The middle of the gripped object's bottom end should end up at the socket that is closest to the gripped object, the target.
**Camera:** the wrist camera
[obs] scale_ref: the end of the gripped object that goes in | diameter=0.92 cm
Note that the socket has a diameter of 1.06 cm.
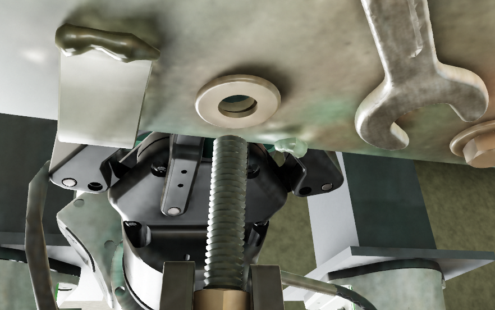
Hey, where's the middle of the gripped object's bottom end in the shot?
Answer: [230, 141]
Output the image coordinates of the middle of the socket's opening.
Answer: [238, 106]
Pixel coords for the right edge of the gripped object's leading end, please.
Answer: [248, 142]
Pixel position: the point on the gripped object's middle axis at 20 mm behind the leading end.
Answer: [227, 212]
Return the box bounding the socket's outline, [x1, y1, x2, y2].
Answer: [218, 94, 258, 117]
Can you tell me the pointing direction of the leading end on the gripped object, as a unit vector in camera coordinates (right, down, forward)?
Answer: [0.02, -0.89, 0.46]
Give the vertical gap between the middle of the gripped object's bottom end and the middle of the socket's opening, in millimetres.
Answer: 11.4
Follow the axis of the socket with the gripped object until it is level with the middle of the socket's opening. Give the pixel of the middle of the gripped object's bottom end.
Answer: [228, 106]
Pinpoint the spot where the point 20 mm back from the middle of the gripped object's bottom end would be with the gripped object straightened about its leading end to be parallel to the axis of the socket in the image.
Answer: [234, 211]
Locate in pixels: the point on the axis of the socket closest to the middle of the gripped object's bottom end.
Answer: [240, 142]
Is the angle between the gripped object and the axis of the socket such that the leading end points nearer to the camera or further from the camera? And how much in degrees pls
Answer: 1° nearer
